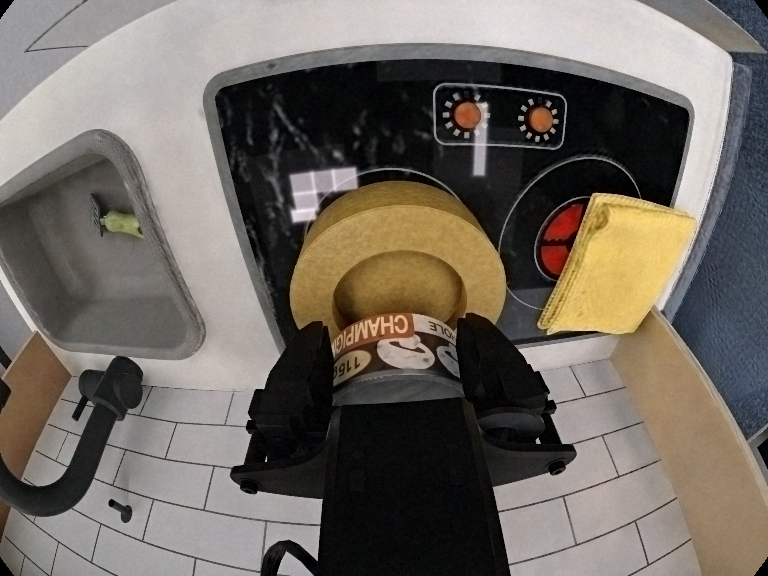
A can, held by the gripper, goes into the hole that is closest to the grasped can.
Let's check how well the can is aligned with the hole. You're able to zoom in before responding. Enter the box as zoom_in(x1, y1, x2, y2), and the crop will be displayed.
zoom_in(240, 230, 500, 490)
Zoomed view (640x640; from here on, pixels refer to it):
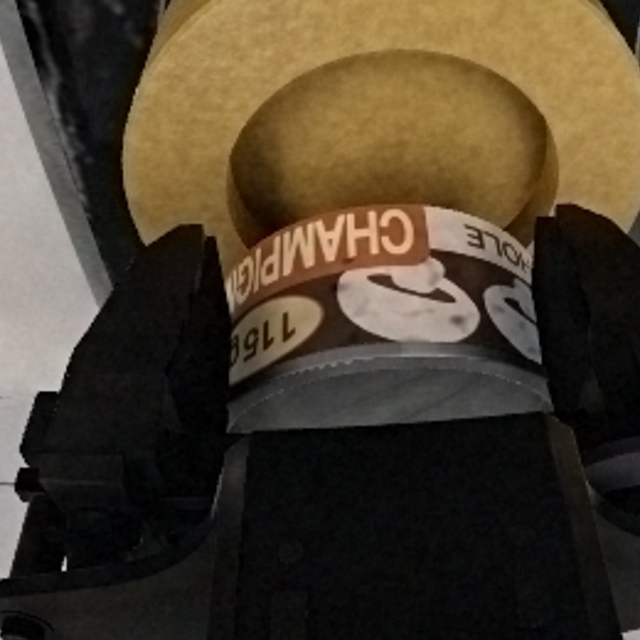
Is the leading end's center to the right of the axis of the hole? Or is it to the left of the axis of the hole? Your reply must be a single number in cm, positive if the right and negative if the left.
-0.45
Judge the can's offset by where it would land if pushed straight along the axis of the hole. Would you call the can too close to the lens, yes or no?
No
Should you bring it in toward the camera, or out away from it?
In toward the camera
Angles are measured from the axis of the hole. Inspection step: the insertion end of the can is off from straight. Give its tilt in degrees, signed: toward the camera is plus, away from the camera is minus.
7°
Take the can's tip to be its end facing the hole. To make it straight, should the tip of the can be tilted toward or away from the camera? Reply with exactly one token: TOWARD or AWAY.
AWAY
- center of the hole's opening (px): (394, 195)
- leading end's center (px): (381, 308)
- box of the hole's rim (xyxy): [225, 49, 559, 307]
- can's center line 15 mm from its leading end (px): (386, 374)
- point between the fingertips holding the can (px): (380, 258)
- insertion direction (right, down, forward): [-0.04, -0.60, 0.80]
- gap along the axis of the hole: 1.15 cm
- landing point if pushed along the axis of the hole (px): (378, 267)
